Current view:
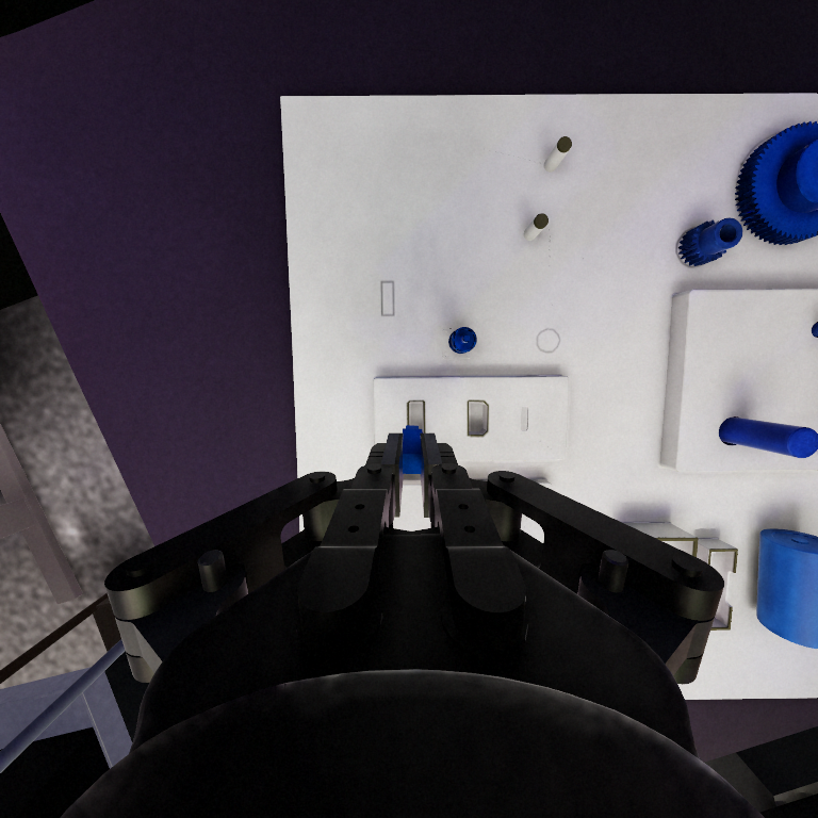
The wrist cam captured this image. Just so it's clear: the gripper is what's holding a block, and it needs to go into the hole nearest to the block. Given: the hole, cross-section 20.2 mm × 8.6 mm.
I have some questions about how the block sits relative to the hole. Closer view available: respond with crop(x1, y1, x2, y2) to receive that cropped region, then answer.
crop(360, 380, 470, 490)
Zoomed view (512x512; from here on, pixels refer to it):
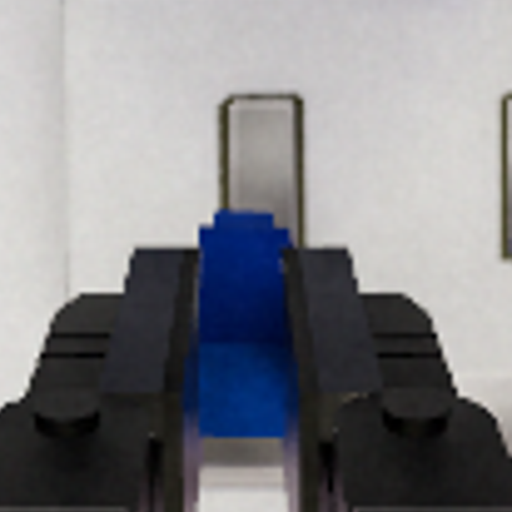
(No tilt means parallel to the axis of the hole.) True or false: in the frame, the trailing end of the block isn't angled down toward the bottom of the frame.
False
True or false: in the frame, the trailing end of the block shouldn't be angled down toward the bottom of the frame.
True
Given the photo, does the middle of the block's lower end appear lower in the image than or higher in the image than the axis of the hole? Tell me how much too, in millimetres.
lower, 8 mm
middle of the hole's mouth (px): [263, 179]
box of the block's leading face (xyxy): [213, 209, 274, 361]
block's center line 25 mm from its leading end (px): [247, 386]
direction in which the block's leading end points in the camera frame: [0.00, -0.28, 0.96]
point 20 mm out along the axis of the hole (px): [267, 203]
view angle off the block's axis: 22 degrees
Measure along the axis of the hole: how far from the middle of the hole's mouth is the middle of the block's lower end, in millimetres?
Hard to tell from nearly end-on: probably 18 to 39 mm. A side view would settle it.
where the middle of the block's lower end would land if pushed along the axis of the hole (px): [240, 240]
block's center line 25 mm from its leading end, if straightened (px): [248, 340]
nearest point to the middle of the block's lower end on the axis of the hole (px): [270, 216]
